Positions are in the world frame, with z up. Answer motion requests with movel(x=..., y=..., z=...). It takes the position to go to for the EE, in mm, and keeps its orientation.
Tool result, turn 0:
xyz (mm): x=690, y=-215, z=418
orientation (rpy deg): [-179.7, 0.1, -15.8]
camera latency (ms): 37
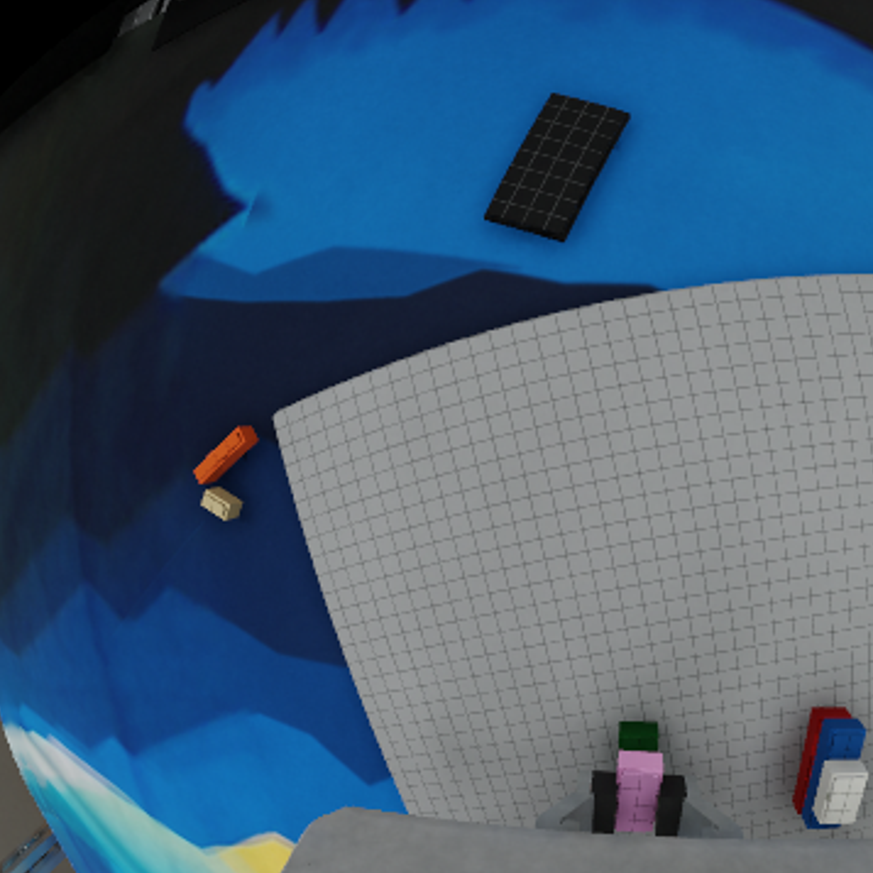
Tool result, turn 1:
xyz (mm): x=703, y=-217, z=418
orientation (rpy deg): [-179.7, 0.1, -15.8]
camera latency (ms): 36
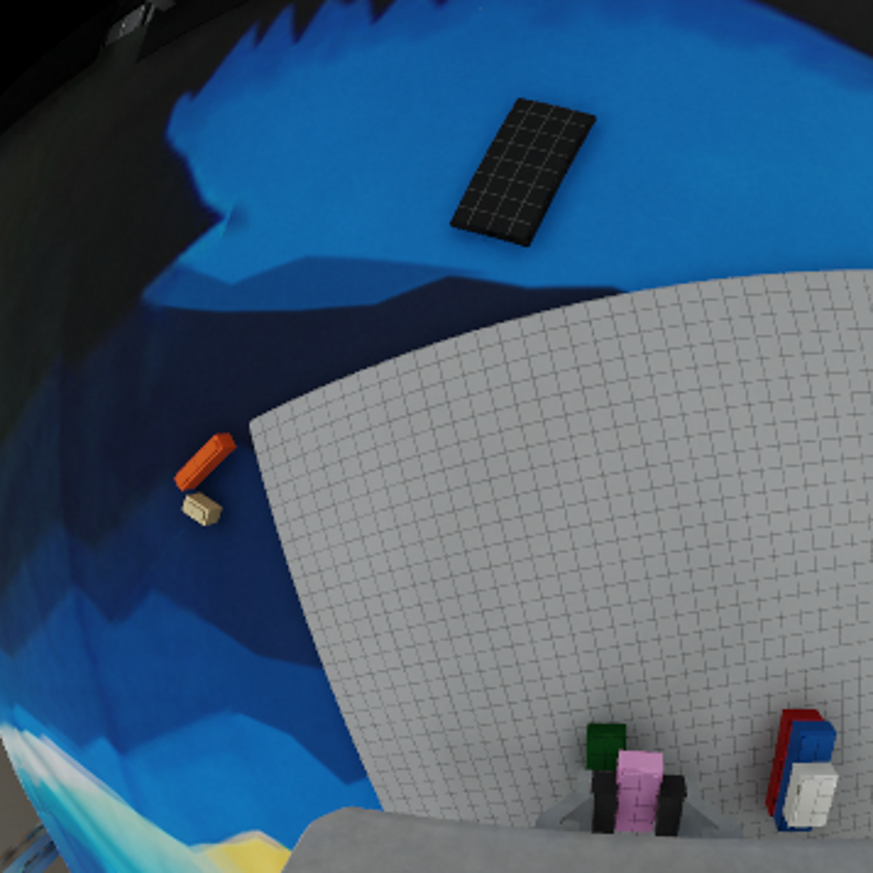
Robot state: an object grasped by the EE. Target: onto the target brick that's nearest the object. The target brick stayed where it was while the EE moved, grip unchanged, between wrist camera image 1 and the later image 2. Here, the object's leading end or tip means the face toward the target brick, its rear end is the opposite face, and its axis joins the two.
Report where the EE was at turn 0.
x=690, y=-215, z=418
